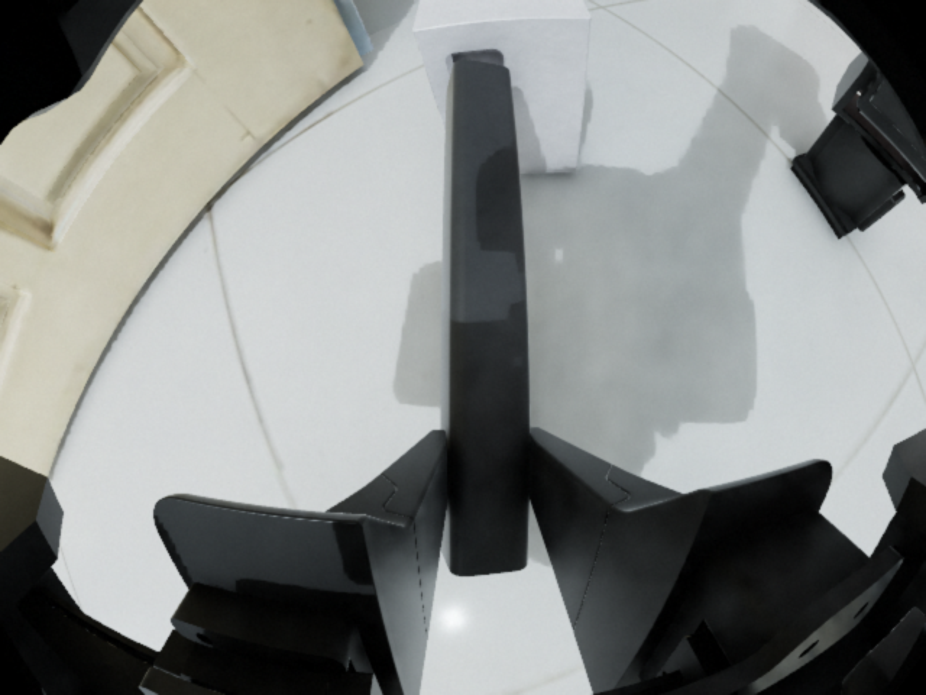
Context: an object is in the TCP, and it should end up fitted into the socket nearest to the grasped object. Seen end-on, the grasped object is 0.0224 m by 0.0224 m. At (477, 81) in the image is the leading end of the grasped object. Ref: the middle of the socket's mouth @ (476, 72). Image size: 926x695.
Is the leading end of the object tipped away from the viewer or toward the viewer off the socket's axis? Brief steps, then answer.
If it were straight, the object would be seen about 37° from end-on
It's seen about 41° from end-on
Its rear end leans 41 - 37 = 4° away from the viewer, so its leading end points toward the viewer
Answer: toward

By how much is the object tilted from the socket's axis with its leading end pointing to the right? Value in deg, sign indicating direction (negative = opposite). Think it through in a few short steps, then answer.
Leading end at (477, 81)
50 mm back along its center line: (480, 177)
If it were straight, that would be at (477, 171)
The difference has a component of 2.8 px to the right
At about 3.02 px/mm, that's 2.8 / 3.02 = 0.9 mm
Its rear end leans asin(0.9 / 50) = 1° that way, so its leading end points to the left
Answer: -1

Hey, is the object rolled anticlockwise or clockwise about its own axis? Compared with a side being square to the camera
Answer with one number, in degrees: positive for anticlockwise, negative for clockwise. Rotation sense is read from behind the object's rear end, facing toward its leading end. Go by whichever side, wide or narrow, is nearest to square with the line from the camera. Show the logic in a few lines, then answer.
Across its leading end, its midline runs from (449, 77) to (504, 85)
Square to the camera, that would run from (449, 82) to (505, 80)
So it's rolled about 15° clockwise
Answer: -15

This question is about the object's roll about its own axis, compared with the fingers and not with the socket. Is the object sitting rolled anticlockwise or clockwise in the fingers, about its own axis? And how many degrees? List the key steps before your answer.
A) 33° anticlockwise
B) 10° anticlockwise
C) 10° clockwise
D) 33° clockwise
Across its leading end, its midline runs from (449, 77) to (504, 85)
Square in the fingers, that would run from (449, 80) to (505, 82)
So it's rolled about 10° clockwise
Answer: C

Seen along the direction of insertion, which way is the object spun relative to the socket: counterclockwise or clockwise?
It's spun clockwise.

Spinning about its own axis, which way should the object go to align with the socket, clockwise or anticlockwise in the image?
It should go anticlockwise.

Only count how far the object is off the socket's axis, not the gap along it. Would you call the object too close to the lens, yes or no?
Yes

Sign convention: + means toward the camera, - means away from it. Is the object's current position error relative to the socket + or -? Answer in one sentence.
The error is +.
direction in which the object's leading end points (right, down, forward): [0.00, -0.99, 0.15]
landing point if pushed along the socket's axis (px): (477, 61)
